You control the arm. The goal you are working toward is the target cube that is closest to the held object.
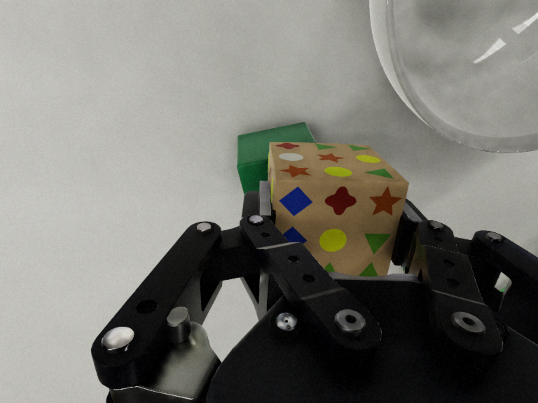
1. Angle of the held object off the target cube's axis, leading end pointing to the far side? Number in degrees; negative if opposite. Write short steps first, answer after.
Leading end at [314, 187]
50 mm back along its center line: [331, 233]
If it were straight, that would be at [336, 243]
The difference has a component of 9.8 px to the near side
At about 1.75 px/mm, that's 9.8 / 1.75 = 5.6 mm
Its back end leans asin(5.6 / 50) = 6° that way, so its leading end points to the far side
=> 6

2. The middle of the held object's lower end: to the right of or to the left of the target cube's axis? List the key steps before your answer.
Leading end at [314, 187], target cube at [284, 193]
Gap along the axis ≈ 9.9 mm
Pushed straight on, it lands at [311, 179]
Its miss has a component of 29.3 px right
Scale that way ≈ 1.67 px/mm
Offset = 29.3 / 1.67 = 17.5 mm
=> right

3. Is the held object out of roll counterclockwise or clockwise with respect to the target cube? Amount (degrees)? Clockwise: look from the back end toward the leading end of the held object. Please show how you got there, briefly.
Across its leading end, its midline runs from [267, 186] to [360, 189]
Matched to the target cube, that would run from [268, 196] to [361, 179]
So it's rolled about 13° clockwise
=> 13° clockwise

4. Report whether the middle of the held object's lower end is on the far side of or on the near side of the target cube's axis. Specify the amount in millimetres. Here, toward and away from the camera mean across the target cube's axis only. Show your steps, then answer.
Leading end at [314, 187], target cube at [284, 193]
Gap along the axis ≈ 9.9 mm
Pushed straight on, it lands at [311, 179]
Its miss has a component of 5.7 px to the near side
Scale that way ≈ 1.43 px/mm
Offset = 5.7 / 1.43 = 4.0 mm
=> 4.0 mm to the near side

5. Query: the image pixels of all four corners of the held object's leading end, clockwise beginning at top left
[269, 140], [368, 143], [353, 228], [265, 226]

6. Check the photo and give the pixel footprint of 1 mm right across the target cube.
1.6

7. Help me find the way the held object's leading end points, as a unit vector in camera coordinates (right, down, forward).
[-0.02, -0.44, 0.90]

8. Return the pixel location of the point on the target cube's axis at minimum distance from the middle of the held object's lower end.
[286, 202]
